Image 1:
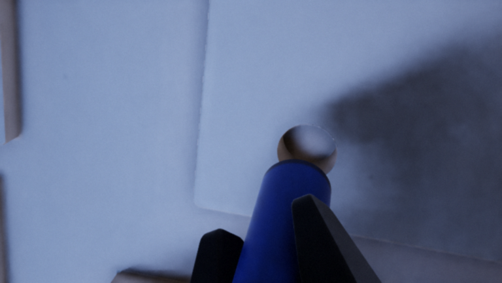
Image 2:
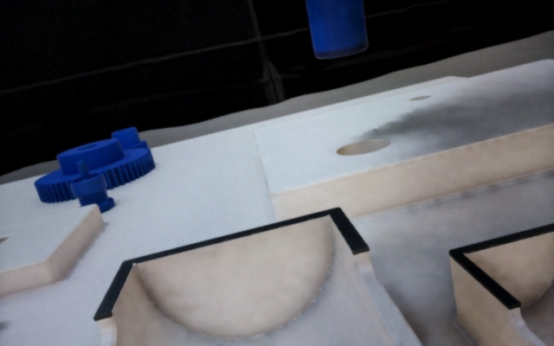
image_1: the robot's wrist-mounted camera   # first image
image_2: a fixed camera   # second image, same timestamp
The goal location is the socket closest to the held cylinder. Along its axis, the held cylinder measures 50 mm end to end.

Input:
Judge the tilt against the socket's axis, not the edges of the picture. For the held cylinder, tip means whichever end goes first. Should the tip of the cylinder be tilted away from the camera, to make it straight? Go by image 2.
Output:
No
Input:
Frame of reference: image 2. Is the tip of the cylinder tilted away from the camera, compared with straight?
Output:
Yes
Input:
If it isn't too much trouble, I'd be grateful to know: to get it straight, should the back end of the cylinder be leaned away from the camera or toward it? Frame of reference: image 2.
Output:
Away
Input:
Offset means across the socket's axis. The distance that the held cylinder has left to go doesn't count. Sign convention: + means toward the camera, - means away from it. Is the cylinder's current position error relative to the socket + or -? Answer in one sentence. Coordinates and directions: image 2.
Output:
The error is -.
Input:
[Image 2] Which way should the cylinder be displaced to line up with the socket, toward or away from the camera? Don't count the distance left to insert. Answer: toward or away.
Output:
toward
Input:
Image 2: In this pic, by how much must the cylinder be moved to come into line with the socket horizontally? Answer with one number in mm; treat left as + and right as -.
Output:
-1 mm
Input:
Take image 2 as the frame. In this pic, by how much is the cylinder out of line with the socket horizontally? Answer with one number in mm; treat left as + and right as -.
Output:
+1 mm
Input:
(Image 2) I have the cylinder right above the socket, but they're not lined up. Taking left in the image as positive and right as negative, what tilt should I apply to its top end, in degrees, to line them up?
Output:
2°
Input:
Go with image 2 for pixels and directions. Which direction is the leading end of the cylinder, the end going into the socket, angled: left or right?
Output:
left
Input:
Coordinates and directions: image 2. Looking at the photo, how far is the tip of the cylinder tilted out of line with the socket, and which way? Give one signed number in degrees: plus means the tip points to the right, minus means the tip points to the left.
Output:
-2°
